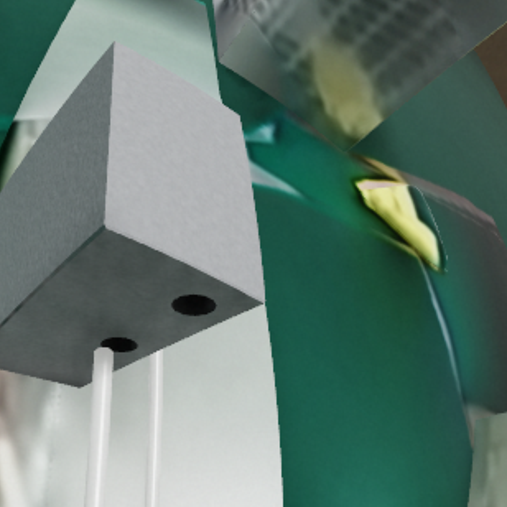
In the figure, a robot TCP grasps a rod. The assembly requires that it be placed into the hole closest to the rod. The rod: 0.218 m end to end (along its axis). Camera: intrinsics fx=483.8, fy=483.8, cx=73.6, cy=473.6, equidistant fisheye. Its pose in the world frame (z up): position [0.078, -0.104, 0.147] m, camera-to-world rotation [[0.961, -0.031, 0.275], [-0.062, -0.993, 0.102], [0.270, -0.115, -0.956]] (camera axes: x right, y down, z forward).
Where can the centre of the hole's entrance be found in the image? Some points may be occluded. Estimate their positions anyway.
x=119, y=345

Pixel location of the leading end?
x=103, y=350

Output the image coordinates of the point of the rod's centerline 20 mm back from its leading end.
x=99, y=429

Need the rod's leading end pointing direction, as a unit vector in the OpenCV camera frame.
[0.07, -0.98, 0.20]

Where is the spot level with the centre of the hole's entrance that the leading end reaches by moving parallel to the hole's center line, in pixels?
x=104, y=339

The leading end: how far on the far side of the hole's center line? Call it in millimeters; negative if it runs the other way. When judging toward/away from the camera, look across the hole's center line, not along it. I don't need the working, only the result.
-3

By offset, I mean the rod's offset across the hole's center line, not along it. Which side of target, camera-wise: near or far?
Near.

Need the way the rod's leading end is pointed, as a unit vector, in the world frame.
[0.16, 0.99, -0.06]

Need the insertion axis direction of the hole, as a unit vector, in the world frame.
[0.14, 0.99, 0.00]

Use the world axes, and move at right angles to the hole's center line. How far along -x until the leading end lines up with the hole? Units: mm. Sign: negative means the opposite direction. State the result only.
-4

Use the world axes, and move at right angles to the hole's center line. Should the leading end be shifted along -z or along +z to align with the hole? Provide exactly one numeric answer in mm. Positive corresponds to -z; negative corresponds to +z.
2

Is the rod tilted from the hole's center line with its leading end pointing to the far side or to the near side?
Far side

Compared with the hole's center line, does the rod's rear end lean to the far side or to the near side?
Near side
